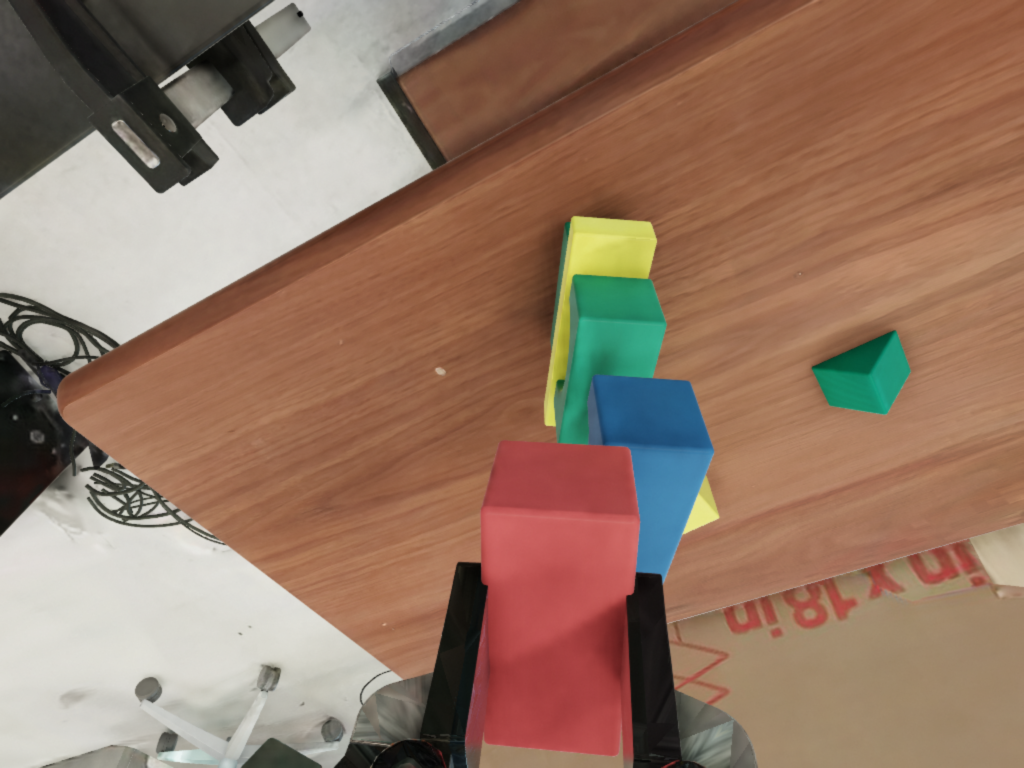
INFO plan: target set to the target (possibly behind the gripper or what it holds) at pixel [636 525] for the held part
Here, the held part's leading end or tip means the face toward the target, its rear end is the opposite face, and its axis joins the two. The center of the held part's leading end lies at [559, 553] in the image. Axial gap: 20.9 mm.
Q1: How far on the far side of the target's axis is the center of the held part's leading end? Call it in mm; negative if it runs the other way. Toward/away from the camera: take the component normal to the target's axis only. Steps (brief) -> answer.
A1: Leading end at [559, 553], target at [636, 525]
Gap along the axis ≈ 20.9 mm
Pushed straight on, it lands at [555, 488]
Its miss has a component of 46.1 px toward the camera
Scale that way ≈ 2.42 px/mm
Offset = 46.1 / 2.42 = 19.0 mm
=> -19.0
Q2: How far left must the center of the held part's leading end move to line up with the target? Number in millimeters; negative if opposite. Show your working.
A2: Leading end at [559, 553], target at [636, 525]
Gap along the axis ≈ 20.9 mm
Pushed straight on, it lands at [555, 488]
Its miss has a component of 75.6 px left
Scale that way ≈ 3.71 px/mm
Offset = 75.6 / 3.71 = 20.4 mm
=> -20.4
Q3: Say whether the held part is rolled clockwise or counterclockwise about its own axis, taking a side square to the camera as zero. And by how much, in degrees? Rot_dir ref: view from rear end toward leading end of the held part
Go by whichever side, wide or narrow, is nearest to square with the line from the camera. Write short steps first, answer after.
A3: Across its leading end, its midline runs from [498, 549] to [621, 558]
Square to the camera, that would run from [498, 548] to [621, 559]
So it's rolled about 1° counterclockwise
=> counterclockwise, 1°
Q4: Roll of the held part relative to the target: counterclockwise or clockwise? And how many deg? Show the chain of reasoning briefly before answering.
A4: Across its leading end, its midline runs from [498, 549] to [621, 558]
Matched to the target, that would run from [499, 544] to [621, 563]
So it's rolled about 6° counterclockwise
=> counterclockwise, 6°
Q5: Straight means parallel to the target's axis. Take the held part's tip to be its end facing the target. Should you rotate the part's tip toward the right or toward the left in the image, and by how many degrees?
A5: Toward the left, 3°
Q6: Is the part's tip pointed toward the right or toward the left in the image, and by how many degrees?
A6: Toward the right, 3°
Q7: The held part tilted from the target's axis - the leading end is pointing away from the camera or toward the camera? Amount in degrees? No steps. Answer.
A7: away, 18°
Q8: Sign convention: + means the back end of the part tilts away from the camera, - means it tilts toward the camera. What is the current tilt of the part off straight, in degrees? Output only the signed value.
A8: -18
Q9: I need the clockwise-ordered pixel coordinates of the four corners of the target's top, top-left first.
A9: [603, 444], [717, 451], [662, 591], [569, 586]
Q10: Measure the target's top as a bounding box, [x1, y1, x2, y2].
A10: [569, 444, 717, 591]
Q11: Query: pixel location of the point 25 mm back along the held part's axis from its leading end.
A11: [555, 627]
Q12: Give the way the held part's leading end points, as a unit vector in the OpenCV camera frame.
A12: [0.11, -0.37, 0.92]
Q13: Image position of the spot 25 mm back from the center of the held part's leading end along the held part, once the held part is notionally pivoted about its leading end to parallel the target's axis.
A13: [567, 652]
